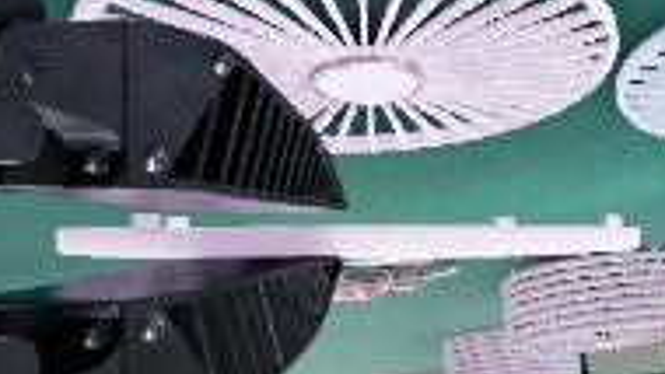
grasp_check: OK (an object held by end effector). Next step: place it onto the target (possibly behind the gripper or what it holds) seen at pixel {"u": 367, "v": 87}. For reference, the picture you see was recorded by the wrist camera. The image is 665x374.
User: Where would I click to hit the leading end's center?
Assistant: (373, 215)

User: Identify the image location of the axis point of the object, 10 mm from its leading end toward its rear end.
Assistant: (372, 253)

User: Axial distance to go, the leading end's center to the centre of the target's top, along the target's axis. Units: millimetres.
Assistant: 37.9 mm

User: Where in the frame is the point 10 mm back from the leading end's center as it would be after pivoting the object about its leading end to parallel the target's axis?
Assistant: (375, 252)

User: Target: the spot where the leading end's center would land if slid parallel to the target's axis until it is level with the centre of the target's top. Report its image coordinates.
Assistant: (364, 82)

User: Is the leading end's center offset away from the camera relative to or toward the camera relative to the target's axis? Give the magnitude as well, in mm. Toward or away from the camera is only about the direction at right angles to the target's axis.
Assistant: Hard to tell from this view: probably between 6.0 mm toward and 5.0 mm away. A closer look or another angle would help.

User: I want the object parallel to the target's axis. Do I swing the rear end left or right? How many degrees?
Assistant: Right, 4°

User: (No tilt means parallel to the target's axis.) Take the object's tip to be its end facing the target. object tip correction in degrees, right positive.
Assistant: -4

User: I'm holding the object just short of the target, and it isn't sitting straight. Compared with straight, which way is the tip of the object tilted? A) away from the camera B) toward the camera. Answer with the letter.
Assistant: B

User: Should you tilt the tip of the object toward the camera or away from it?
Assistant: away
